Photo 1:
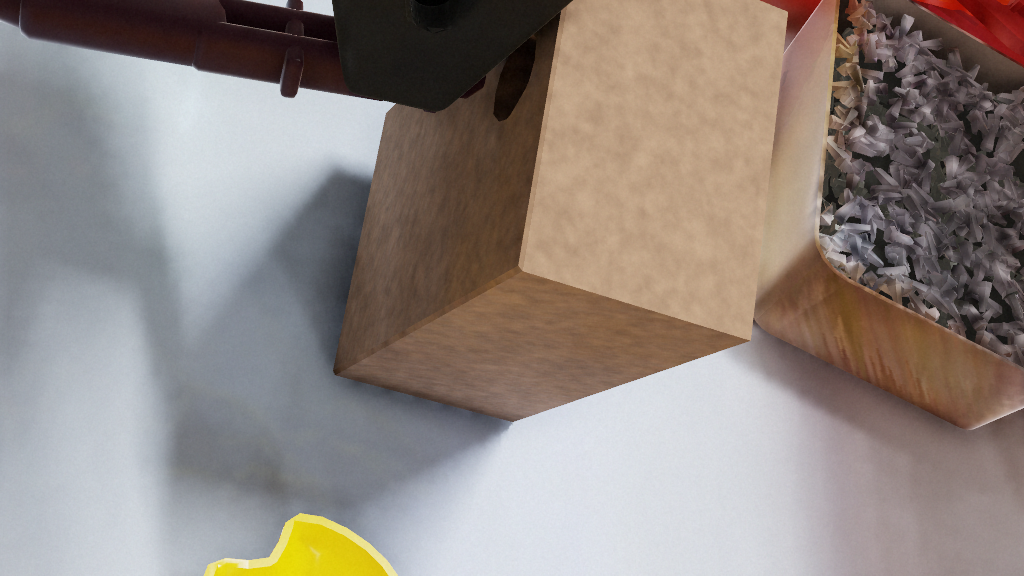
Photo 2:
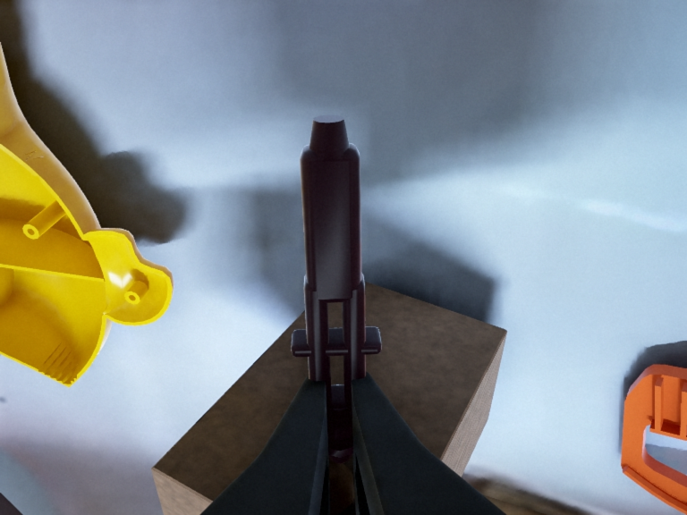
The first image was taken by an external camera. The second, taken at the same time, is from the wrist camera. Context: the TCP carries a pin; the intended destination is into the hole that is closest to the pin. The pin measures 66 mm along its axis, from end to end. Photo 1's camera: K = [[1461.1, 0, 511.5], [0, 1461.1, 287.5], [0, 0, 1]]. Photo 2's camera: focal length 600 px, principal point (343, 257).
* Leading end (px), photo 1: (483, 80)
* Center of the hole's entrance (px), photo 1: (514, 76)
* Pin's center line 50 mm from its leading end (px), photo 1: (117, 17)
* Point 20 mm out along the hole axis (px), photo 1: (379, 28)
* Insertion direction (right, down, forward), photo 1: [0.90, 0.27, 0.35]
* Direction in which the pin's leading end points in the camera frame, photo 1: [0.96, 0.13, 0.26]
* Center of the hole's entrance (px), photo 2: (323, 486)
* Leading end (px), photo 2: (340, 459)
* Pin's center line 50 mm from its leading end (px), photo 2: (332, 219)
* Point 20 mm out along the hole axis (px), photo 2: (322, 416)
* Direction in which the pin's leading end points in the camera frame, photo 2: [0.02, 0.91, 0.42]
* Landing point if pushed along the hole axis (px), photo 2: (340, 467)
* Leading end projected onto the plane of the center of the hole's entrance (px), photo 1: (499, 85)

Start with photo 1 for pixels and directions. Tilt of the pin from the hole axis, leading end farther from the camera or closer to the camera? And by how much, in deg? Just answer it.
Closer, 4°

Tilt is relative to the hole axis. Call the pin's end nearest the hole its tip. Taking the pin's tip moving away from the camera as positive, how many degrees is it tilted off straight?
-4°

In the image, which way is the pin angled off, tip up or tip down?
Tip up

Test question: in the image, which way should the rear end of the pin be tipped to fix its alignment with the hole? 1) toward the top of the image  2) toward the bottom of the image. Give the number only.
1

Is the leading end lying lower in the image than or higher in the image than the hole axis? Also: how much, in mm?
Lower, 1.8 mm

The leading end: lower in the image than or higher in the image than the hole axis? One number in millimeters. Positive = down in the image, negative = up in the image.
+1.8

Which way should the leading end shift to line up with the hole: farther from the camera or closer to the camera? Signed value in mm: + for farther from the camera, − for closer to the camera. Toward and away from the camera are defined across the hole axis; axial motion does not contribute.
-5.0

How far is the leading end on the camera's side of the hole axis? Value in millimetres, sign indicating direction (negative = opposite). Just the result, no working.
-5.0
